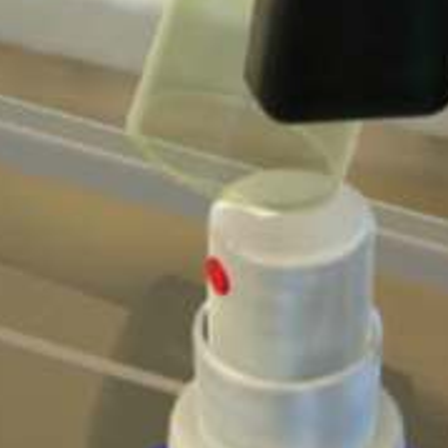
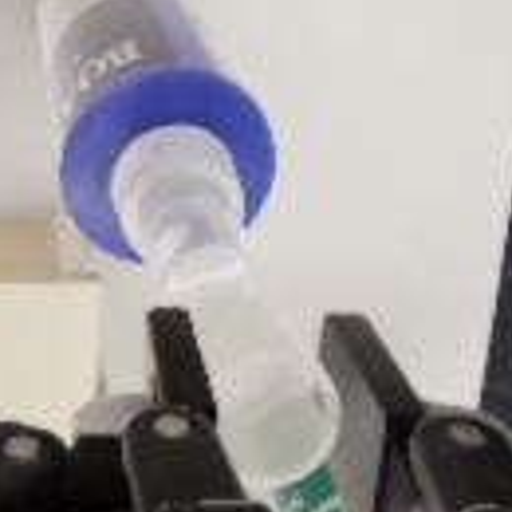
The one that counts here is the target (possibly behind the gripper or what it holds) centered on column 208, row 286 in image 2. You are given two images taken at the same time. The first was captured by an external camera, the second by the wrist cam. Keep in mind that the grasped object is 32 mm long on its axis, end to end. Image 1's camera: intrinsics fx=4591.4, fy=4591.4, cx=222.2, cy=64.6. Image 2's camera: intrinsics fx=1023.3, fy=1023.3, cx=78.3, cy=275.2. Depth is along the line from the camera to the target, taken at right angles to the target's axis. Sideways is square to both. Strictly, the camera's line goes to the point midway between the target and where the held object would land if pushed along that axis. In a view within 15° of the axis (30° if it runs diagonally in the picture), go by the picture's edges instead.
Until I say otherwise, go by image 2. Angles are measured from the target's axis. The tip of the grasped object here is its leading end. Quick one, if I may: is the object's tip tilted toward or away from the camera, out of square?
Away
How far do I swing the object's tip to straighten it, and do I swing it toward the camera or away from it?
18°, toward the camera
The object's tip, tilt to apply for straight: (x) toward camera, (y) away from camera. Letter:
x
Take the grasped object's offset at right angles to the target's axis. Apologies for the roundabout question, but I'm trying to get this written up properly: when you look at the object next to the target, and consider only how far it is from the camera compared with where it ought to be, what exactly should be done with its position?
Move it closer to the camera
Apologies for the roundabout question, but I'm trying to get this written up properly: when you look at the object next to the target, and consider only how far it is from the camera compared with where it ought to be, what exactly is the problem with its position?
It's too far from the camera
